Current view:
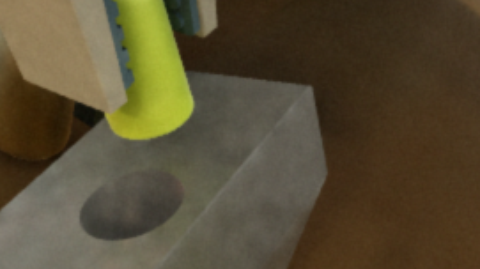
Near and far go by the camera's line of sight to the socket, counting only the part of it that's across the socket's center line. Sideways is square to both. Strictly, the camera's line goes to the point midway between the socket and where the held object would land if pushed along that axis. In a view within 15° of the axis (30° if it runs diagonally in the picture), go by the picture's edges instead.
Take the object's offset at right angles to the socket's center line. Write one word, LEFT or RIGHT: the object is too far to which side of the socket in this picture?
RIGHT

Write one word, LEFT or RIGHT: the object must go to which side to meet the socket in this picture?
LEFT

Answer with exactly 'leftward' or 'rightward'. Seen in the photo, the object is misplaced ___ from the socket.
rightward

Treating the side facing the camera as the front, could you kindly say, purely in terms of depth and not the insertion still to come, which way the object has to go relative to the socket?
Toward the front
